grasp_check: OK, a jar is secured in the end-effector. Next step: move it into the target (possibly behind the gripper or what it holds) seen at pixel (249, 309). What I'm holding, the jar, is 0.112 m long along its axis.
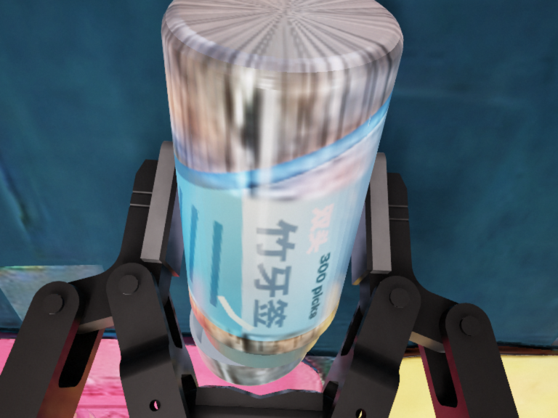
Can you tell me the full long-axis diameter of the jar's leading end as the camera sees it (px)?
123

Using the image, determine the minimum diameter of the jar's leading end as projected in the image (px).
106

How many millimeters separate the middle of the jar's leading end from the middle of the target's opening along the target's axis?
11.1 mm

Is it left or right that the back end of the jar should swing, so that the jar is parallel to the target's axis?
left

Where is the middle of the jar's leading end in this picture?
(263, 309)

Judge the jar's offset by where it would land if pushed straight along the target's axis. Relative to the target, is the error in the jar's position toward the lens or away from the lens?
Toward the lens

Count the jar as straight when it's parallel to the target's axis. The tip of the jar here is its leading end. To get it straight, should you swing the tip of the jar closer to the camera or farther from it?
closer

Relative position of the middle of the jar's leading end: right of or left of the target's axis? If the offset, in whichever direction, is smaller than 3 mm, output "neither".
right

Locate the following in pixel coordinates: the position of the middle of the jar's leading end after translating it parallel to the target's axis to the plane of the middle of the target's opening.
(266, 326)

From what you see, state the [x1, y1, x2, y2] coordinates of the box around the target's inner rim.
[192, 266, 306, 361]

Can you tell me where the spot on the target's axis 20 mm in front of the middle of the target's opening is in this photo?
(242, 278)

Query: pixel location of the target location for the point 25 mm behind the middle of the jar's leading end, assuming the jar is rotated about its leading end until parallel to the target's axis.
(254, 266)

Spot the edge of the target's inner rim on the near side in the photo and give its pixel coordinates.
(260, 360)
